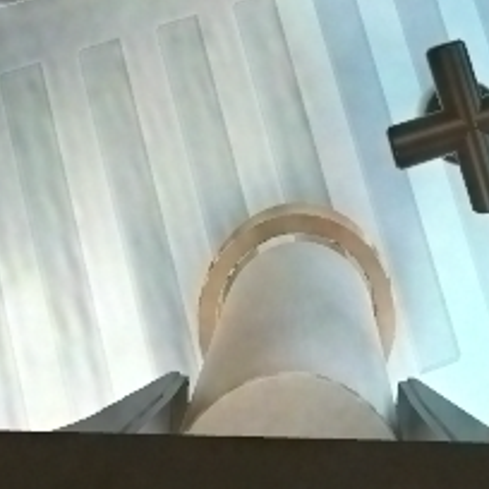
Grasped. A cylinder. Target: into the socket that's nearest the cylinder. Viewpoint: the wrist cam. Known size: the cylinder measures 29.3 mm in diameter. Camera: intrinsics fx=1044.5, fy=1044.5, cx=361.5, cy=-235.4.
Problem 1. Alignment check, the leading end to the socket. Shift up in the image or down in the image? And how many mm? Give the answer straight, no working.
down, 2.0 mm
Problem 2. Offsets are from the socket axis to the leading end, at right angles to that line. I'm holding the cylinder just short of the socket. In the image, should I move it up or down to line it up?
down
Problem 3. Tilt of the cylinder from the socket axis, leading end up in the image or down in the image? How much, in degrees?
down, 0.7 deg
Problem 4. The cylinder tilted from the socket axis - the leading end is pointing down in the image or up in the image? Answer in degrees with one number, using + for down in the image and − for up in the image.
0.7
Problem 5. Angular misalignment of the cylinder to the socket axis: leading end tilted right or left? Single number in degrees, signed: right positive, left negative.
0.6
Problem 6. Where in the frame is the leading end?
(298, 322)
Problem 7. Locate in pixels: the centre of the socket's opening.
(297, 319)
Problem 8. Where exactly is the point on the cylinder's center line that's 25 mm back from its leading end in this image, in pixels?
(296, 358)
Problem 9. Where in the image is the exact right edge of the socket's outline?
(377, 318)
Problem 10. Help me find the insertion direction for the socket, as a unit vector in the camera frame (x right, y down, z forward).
[-0.06, 0.25, 0.97]
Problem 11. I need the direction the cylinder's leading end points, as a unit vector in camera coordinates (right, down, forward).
[-0.05, 0.27, 0.96]
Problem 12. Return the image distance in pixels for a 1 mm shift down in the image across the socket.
5.4
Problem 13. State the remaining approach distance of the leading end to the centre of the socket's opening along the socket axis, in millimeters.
Can't tell exactly from nearly end-on: roughly 0 to 22 mm. A side view would help.
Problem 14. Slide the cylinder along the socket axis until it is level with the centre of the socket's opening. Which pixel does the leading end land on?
(298, 308)
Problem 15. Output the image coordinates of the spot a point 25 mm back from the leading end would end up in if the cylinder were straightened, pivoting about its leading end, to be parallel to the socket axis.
(297, 360)
